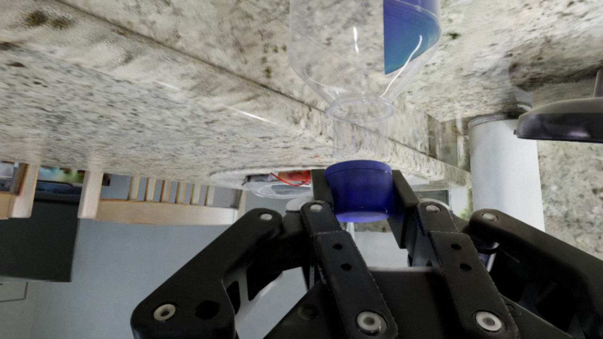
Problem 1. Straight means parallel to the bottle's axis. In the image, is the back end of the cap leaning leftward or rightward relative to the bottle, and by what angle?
Rightward, 3°
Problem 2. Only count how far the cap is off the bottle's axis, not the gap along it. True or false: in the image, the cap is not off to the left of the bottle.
False
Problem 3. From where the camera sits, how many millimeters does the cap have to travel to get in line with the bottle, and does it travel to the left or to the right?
1.4 mm, to the right
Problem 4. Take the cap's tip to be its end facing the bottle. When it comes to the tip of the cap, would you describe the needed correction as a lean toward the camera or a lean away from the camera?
Toward
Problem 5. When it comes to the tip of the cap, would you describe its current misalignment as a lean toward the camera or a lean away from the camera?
Away
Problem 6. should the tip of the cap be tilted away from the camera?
no
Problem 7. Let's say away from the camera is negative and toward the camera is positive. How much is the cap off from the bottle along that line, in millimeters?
-4.6 mm
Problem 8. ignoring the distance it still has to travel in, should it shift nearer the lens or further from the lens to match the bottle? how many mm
nearer the lens, 4.6 mm
